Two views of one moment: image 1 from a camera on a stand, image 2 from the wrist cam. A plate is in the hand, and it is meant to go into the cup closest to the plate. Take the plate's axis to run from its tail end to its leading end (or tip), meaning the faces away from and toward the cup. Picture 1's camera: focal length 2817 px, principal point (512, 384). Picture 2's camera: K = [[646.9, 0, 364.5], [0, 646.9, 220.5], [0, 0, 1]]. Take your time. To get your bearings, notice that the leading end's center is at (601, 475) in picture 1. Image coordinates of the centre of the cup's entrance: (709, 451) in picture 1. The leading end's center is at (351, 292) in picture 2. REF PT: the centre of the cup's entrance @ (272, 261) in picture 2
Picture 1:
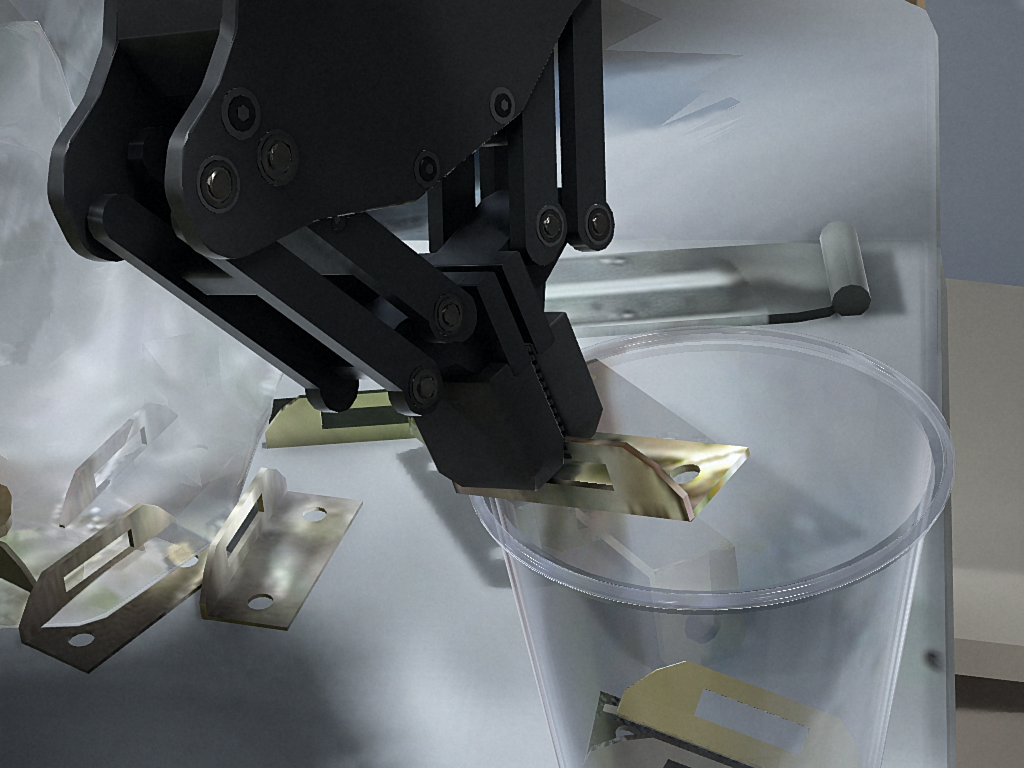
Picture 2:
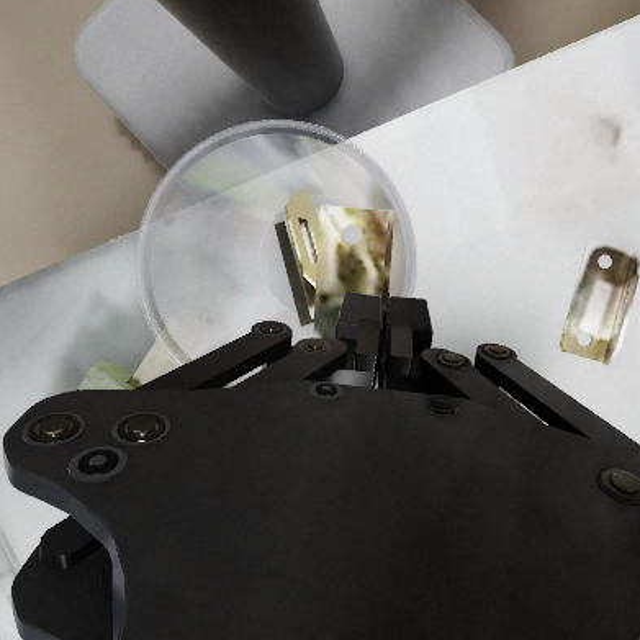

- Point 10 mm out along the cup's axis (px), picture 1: (707, 394)
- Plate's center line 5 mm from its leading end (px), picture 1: (591, 445)
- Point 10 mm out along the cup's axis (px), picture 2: (262, 263)
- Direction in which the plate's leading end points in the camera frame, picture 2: [0.03, -0.18, 0.98]
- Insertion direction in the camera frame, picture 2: [0.09, 0.04, 1.00]
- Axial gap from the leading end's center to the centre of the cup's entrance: 6.9 mm
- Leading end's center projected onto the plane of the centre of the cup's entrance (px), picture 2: (354, 290)
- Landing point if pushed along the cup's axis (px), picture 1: (603, 515)
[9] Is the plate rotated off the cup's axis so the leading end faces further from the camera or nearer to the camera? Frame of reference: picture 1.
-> Nearer
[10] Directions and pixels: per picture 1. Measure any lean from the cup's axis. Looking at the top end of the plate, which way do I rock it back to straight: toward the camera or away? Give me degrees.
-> Toward the camera, 3°
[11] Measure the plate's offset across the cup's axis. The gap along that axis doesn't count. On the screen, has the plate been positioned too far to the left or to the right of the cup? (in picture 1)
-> It has been positioned too far to the left.
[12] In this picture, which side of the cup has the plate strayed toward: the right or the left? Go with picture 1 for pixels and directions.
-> It has strayed toward the left.
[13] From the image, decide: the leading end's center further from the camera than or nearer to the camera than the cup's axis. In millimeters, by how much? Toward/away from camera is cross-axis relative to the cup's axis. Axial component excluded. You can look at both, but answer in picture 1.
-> Nearer, 14.6 mm
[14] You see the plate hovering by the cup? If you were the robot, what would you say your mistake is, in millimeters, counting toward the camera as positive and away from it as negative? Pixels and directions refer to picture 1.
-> +14.6 mm
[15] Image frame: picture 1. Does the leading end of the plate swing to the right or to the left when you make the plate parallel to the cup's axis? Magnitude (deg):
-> Left, 13 degrees
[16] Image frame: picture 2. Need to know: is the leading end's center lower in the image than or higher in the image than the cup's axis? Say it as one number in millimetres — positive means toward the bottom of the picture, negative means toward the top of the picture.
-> +6.8
